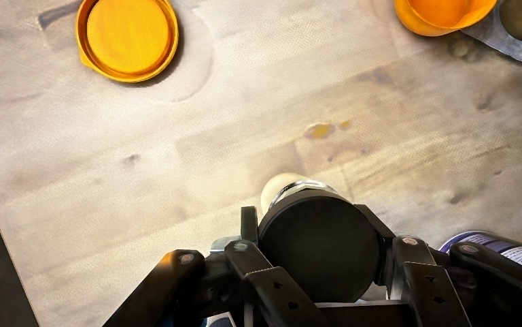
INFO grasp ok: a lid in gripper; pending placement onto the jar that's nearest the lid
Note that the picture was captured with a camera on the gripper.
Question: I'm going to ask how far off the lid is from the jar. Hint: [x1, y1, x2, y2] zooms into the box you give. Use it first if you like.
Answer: [180, 137, 370, 327]
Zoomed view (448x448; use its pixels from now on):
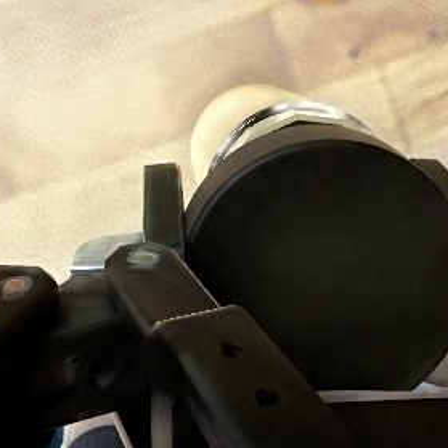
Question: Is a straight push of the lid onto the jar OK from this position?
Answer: Not yet. Tilt the lid's tail end 5° up in the image, pivoting on its leading end. Shift the lid 6.7 mm right. Then slide it straight on.
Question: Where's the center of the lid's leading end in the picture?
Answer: (311, 257)
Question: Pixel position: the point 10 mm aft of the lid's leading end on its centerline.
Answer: (324, 279)
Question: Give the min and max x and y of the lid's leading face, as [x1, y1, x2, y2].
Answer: [174, 123, 445, 386]
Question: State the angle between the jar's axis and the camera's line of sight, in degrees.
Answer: 17°
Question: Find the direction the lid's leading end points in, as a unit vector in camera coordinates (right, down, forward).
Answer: [-0.05, -0.13, 0.99]
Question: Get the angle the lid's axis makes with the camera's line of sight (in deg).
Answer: 24°
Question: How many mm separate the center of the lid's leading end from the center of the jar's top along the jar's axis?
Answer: 37.5 mm
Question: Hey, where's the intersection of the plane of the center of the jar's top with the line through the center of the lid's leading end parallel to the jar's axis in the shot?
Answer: (281, 210)
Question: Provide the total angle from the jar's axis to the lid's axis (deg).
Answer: 5°
